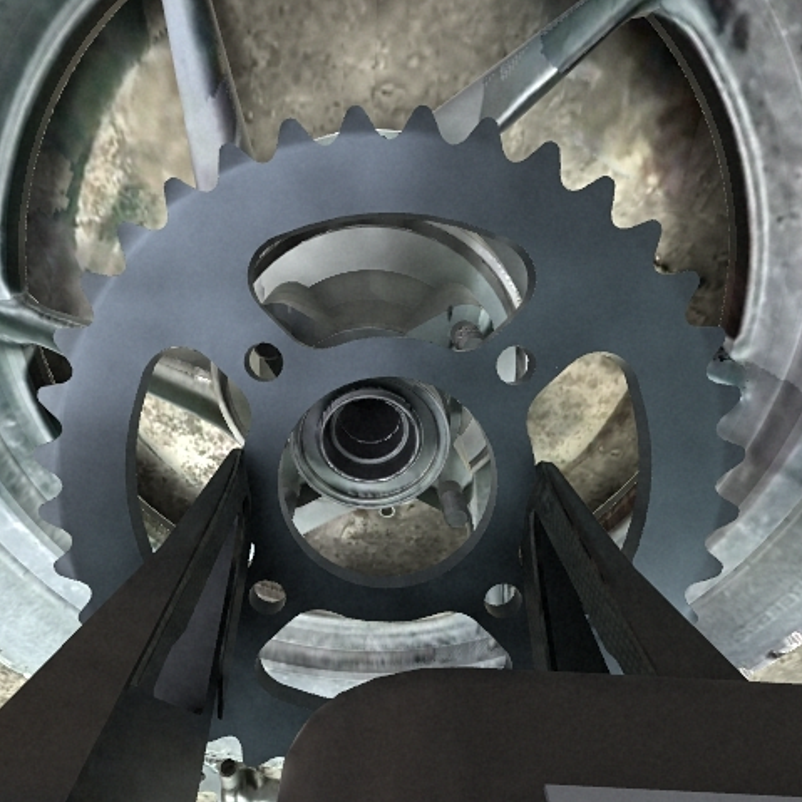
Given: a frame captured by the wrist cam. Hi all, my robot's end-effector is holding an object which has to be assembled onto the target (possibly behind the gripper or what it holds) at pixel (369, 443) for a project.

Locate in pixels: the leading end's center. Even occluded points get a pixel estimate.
(386, 478)
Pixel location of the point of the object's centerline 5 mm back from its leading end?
(387, 484)
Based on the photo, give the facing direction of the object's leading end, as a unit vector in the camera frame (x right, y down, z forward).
[0.01, -0.13, 0.99]
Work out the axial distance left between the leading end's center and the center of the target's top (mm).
26.7 mm
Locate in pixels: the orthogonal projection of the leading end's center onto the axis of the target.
(369, 489)
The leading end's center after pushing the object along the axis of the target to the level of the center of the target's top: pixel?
(384, 433)
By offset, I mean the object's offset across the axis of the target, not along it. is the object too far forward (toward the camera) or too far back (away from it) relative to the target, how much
too far forward, 3.7 mm
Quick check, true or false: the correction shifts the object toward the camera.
False
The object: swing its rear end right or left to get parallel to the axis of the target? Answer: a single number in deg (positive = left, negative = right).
1.2
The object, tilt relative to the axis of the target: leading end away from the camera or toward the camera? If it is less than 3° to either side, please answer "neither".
away
